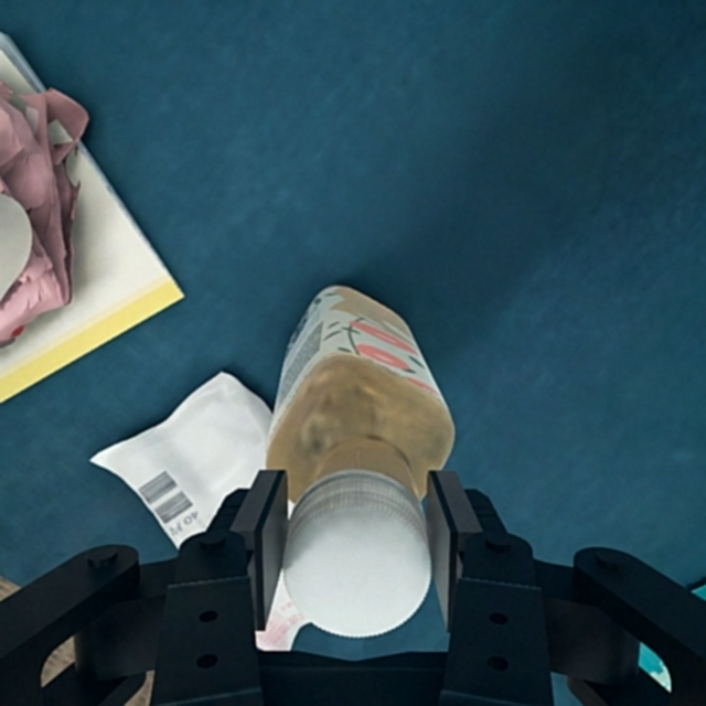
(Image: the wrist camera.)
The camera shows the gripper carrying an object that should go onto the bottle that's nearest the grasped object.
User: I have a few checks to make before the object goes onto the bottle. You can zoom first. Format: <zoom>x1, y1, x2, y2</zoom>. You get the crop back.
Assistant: <zoom>230, 410, 450, 630</zoom>
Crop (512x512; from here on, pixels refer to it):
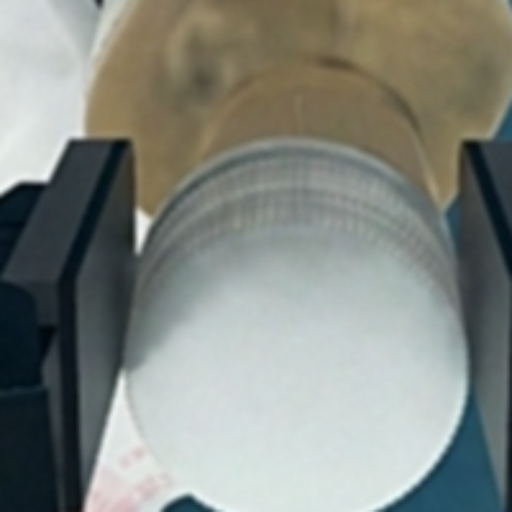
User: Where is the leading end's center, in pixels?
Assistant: (296,288)
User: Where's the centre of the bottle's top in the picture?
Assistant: (321,259)
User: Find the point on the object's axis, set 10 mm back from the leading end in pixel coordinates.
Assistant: (296,334)
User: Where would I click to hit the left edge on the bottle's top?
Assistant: (192,272)
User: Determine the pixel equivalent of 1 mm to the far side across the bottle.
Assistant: 7.0
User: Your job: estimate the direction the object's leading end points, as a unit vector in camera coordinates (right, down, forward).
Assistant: [0.01, -0.20, 0.98]
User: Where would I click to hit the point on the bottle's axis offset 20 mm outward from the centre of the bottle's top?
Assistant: (334,364)
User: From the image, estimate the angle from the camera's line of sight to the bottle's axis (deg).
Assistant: 34
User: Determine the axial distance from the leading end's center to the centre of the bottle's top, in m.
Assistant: 0.009
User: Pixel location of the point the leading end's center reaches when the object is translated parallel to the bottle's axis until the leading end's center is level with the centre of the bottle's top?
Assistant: (292,243)
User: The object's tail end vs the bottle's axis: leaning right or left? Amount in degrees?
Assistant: 3° left
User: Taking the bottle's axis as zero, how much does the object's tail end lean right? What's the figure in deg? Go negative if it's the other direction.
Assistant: -3
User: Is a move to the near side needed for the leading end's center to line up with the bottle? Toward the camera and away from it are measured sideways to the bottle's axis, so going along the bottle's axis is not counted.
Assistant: no
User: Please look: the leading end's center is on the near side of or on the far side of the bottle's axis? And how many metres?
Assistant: 0.003 m to the near side
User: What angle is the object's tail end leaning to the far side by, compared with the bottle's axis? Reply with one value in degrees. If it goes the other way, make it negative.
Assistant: -6
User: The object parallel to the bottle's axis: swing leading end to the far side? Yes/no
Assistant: no
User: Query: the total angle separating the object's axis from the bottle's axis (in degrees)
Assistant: 7
